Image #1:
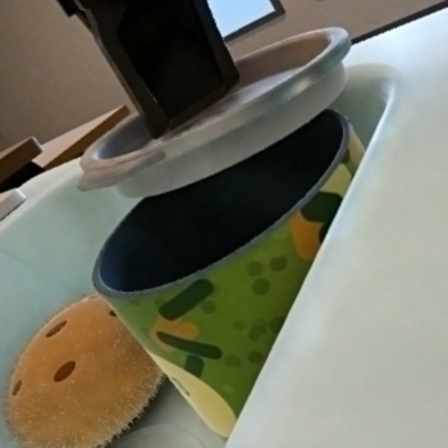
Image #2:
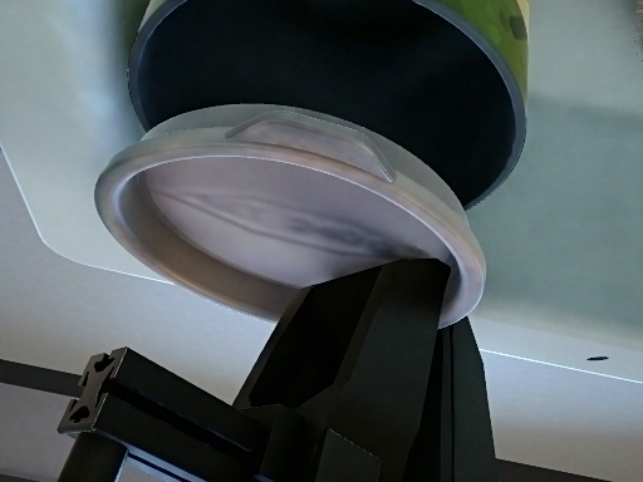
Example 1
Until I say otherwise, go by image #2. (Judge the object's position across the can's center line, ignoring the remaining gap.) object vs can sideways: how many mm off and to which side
1 mm, left
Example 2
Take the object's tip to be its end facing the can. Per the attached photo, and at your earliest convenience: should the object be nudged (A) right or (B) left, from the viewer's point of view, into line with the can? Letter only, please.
A
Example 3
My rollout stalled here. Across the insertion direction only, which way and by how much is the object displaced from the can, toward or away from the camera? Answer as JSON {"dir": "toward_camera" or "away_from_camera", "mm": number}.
{"dir": "away_from_camera", "mm": 13}
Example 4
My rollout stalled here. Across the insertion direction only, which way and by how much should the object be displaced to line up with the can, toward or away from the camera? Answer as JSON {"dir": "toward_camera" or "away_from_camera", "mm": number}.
{"dir": "toward_camera", "mm": 13}
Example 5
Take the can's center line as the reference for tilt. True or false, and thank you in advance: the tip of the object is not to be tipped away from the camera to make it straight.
False
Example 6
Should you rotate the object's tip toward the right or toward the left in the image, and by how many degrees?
Toward the left, 3°
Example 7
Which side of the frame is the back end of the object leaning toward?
Left
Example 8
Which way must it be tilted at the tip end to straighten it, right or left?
left
